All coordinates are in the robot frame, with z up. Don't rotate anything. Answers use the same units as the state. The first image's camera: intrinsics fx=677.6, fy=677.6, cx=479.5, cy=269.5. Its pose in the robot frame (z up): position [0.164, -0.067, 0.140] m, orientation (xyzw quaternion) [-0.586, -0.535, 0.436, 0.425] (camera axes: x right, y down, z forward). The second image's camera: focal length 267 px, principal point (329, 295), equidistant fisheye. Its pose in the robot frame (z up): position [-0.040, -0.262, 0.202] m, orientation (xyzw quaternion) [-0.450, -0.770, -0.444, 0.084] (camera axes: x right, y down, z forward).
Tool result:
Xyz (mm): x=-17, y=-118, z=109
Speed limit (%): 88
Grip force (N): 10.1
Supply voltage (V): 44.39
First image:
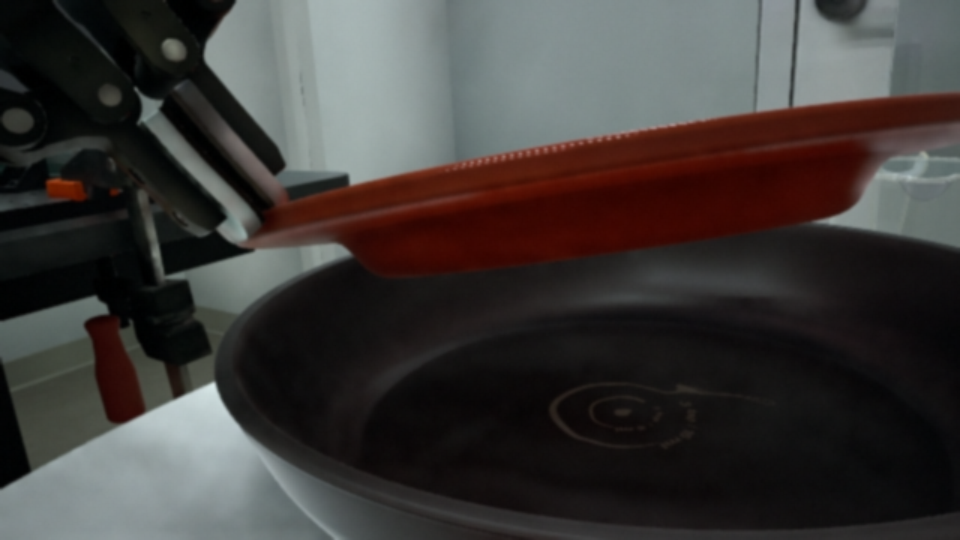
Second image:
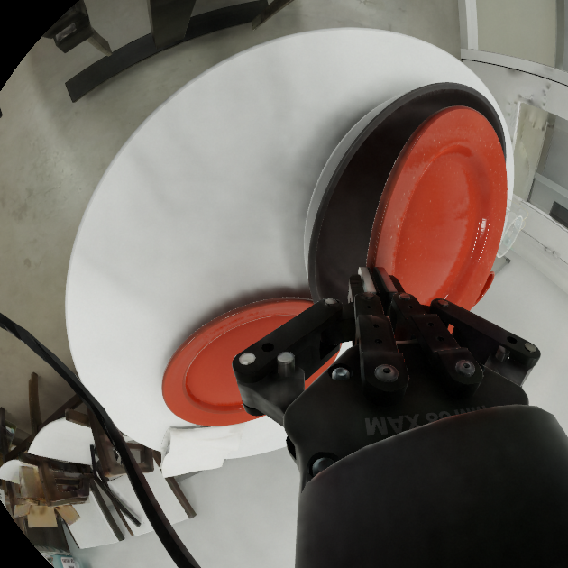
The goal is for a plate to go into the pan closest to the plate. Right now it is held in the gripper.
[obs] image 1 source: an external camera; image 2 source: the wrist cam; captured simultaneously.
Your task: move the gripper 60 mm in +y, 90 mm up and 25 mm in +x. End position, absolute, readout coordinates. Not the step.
x=8, y=-58, z=199
